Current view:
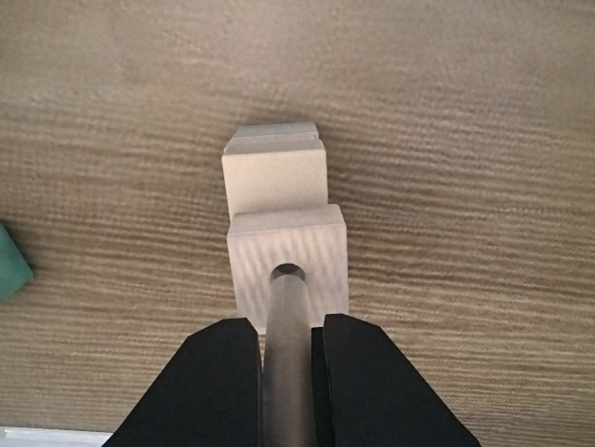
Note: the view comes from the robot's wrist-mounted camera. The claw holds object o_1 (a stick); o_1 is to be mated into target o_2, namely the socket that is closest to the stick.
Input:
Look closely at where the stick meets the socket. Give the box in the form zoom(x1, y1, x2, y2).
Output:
zoom(180, 230, 370, 420)
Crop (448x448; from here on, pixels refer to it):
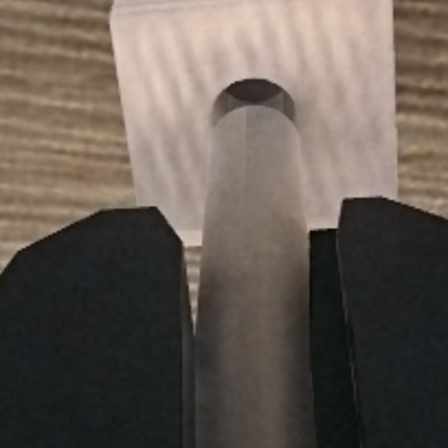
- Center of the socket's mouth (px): (254, 119)
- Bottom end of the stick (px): (254, 143)
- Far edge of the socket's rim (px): (254, 157)
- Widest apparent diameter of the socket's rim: 87 px
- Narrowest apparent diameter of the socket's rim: 76 px
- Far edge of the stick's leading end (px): (254, 182)
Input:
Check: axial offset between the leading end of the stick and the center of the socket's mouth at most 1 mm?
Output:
No
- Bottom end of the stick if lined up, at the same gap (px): (254, 164)
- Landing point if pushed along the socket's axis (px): (254, 100)
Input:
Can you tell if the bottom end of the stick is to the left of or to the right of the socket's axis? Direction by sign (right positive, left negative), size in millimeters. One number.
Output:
0.1
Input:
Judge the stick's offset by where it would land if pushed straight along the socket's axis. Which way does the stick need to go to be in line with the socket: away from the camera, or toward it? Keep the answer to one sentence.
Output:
It needs to go away from the camera.
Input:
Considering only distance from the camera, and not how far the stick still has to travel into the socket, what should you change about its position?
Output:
Move it farther from the camera
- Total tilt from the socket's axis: 0.3 degrees
